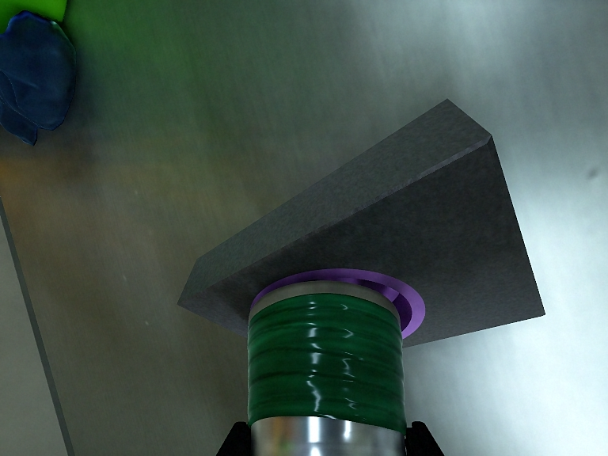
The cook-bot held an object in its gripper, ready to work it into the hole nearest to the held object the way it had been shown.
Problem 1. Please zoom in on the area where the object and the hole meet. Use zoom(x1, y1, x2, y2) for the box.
zoom(150, 106, 500, 456)
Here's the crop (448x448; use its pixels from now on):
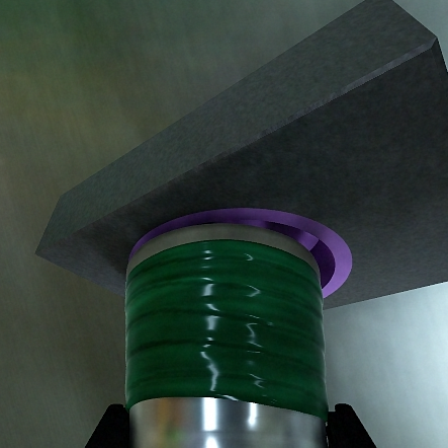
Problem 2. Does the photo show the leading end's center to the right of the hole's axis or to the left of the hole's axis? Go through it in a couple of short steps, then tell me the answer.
Leading end at (221, 278), hole at (237, 275)
Gap along the axis ≈ 2.7 mm
Pushed straight in, it lands at (221, 269)
Its miss has a component of 15.7 px left
Scale that way ≈ 3.16 px/mm
Offset = 15.7 / 3.16 = 5.0 mm
Answer: left
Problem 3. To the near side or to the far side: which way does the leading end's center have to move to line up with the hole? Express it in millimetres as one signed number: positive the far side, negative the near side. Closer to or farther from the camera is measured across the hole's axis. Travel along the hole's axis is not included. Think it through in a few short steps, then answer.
Leading end at (221, 278), hole at (237, 275)
Gap along the axis ≈ 2.7 mm
Pushed straight in, it lands at (221, 269)
Its miss has a component of 5.4 px to the near side
Scale that way ≈ 1.52 px/mm
Offset = 5.4 / 1.52 = 3.6 mm
Answer: 3.6
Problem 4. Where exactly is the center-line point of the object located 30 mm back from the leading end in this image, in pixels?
(223, 397)
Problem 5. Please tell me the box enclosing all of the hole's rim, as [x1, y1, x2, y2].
[143, 220, 334, 312]
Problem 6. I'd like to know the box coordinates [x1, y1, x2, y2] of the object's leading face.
[127, 221, 318, 316]
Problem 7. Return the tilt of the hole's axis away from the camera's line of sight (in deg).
64°
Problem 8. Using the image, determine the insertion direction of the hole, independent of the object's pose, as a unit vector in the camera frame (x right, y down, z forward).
[0.03, -0.69, 0.73]
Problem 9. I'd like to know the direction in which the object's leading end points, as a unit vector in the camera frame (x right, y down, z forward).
[0.04, -0.67, 0.74]
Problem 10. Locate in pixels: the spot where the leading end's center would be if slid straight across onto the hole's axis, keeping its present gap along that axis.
(237, 283)
